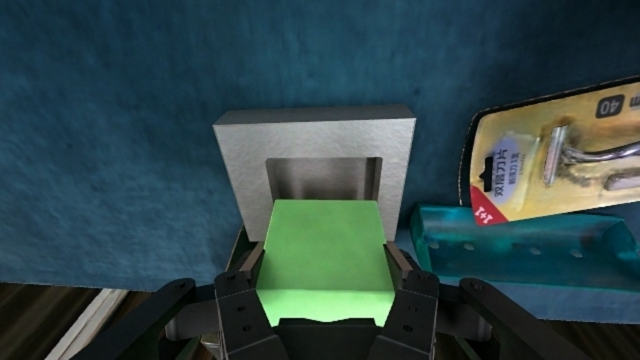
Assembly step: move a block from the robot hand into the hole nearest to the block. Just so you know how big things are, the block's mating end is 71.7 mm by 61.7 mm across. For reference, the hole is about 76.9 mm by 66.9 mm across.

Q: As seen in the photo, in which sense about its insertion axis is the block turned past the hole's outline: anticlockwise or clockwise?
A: clockwise
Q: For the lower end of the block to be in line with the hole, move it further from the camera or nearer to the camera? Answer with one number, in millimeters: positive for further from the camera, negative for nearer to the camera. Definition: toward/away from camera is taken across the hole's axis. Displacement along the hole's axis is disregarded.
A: -26.7
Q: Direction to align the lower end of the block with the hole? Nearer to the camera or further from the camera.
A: nearer
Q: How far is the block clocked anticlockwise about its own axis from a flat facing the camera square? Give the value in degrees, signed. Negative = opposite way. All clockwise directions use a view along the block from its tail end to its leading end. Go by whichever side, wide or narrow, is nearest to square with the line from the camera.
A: 2
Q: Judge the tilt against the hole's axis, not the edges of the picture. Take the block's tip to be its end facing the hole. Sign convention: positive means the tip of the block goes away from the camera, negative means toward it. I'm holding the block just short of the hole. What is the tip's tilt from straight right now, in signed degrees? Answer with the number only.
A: -2
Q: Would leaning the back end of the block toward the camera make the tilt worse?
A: No
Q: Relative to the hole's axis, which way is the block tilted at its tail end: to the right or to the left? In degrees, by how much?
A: 0°
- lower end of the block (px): (325, 228)
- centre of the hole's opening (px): (324, 198)
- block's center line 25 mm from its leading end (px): (323, 256)
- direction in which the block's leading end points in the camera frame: [0.05, -0.60, 0.80]
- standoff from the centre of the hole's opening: 3.8 mm
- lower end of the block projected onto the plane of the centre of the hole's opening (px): (325, 224)
